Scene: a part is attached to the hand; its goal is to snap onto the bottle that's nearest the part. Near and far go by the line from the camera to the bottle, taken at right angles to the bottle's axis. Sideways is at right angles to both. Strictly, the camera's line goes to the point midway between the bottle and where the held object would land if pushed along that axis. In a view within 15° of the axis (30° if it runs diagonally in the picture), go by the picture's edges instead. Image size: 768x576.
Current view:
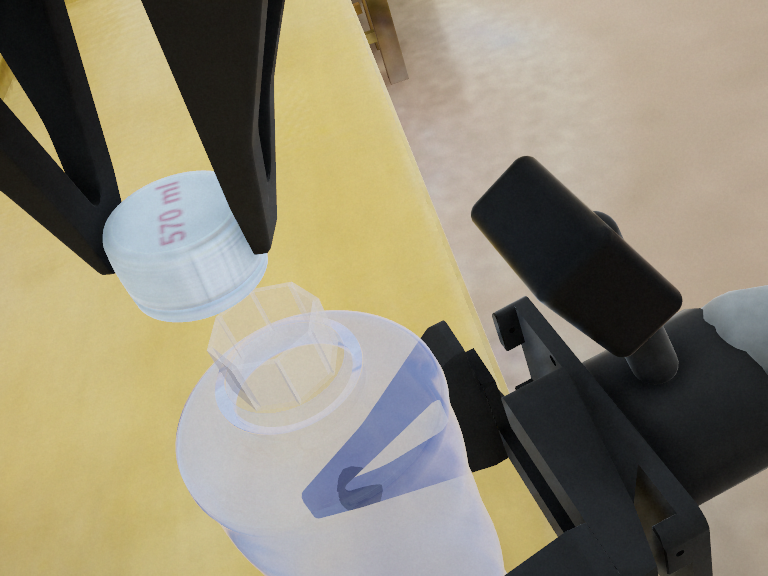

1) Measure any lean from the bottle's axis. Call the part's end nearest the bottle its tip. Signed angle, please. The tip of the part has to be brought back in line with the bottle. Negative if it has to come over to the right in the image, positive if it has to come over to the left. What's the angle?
-5°
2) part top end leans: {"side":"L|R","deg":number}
{"side":"R","deg":5}
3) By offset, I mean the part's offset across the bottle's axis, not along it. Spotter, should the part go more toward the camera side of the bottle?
Yes
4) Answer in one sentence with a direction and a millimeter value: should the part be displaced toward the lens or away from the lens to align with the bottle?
It should be displaced 14.3 mm toward the lens.
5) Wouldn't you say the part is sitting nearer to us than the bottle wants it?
No
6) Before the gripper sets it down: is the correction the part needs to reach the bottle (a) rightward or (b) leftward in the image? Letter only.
a
